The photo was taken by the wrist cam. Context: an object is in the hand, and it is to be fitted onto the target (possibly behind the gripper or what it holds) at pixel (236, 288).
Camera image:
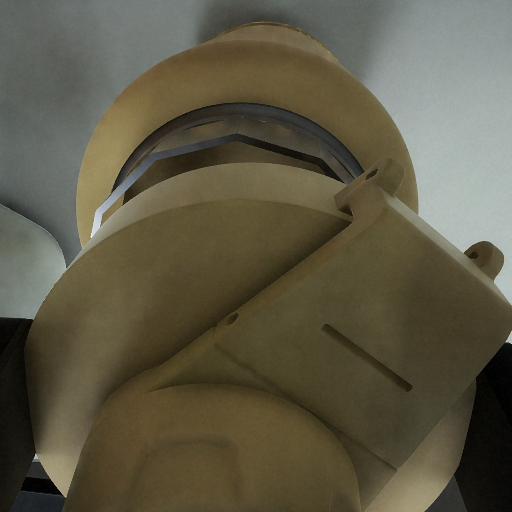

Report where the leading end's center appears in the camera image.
(251, 347)
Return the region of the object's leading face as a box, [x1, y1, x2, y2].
[63, 161, 443, 491]
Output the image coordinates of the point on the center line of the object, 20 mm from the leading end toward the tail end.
(245, 417)
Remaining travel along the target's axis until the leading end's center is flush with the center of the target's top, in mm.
15.0 mm
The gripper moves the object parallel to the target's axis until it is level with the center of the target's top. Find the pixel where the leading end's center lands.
(254, 308)
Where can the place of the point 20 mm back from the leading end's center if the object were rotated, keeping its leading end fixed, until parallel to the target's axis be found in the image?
(245, 417)
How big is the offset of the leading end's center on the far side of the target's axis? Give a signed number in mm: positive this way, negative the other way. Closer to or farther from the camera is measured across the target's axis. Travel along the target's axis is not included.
4.0
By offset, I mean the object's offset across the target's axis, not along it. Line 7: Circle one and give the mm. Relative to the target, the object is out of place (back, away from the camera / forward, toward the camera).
Back, away from the camera, 4.0 mm
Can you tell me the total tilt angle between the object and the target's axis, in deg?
0
